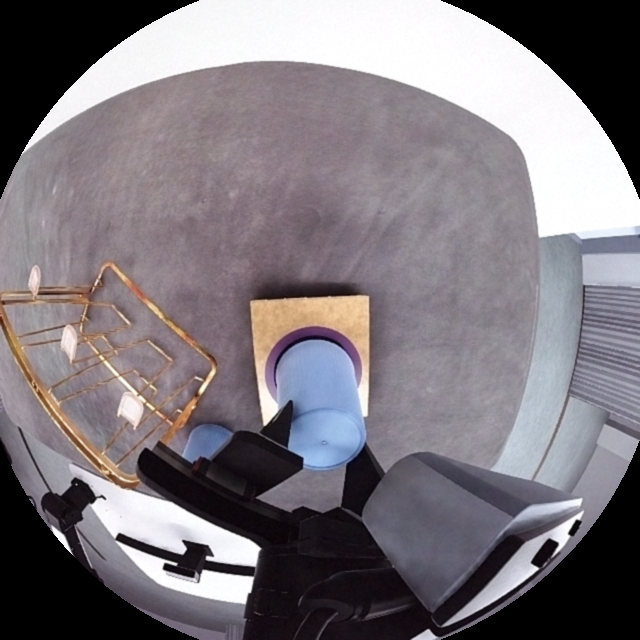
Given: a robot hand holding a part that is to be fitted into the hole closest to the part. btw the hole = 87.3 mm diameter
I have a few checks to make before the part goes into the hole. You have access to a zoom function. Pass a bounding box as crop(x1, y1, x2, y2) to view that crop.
crop(220, 310, 400, 490)
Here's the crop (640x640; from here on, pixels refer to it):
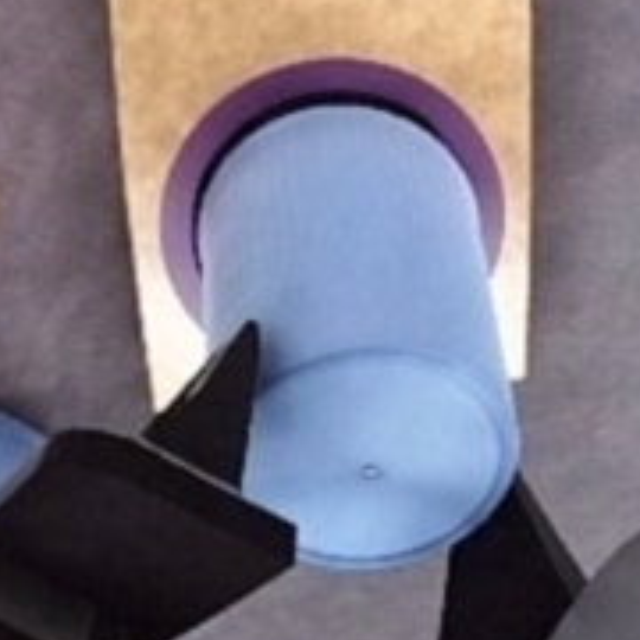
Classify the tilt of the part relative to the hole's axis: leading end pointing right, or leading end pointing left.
right
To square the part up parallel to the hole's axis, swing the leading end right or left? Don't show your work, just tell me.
left
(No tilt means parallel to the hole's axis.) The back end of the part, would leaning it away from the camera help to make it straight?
No
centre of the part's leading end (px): (339, 239)
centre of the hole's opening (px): (335, 231)
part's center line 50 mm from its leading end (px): (350, 323)
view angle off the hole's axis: 21 degrees
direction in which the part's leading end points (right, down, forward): [-0.07, -0.19, 0.98]
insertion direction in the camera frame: [-0.13, -0.12, 0.98]
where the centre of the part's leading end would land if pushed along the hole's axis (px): (337, 234)
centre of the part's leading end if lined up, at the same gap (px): (337, 236)
